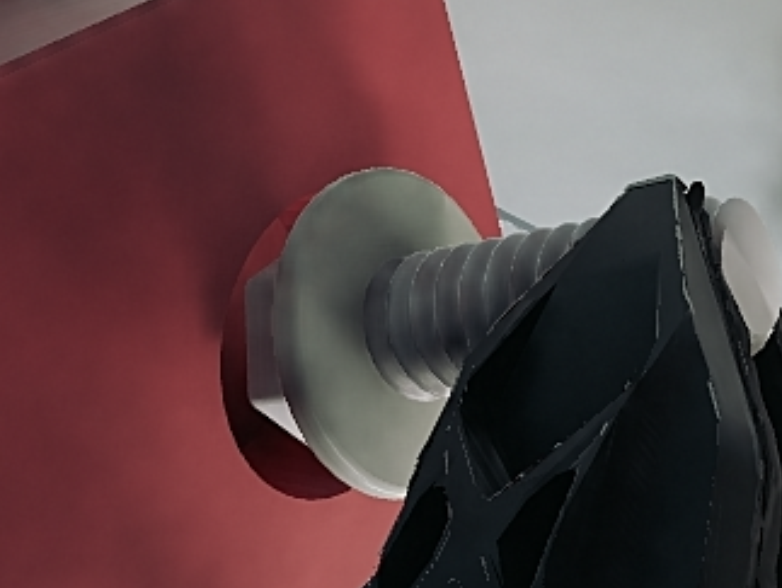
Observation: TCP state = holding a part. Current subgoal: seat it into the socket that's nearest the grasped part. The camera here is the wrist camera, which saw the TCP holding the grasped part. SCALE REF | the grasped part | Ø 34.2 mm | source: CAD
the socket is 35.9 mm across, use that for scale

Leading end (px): (314, 344)
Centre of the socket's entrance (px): (337, 341)
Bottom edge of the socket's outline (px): (313, 500)
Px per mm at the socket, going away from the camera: 5.9
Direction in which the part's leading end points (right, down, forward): [-0.85, 0.20, 0.49]
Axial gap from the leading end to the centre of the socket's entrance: 6 mm
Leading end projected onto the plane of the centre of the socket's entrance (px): (275, 339)
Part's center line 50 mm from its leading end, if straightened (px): (723, 392)
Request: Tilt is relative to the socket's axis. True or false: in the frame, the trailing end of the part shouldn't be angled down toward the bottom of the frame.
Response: False
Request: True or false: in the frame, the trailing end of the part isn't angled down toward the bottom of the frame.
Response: True
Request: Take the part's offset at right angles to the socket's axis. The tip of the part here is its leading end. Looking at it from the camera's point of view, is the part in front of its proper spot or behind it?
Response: front
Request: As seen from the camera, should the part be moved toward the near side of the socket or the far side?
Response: far
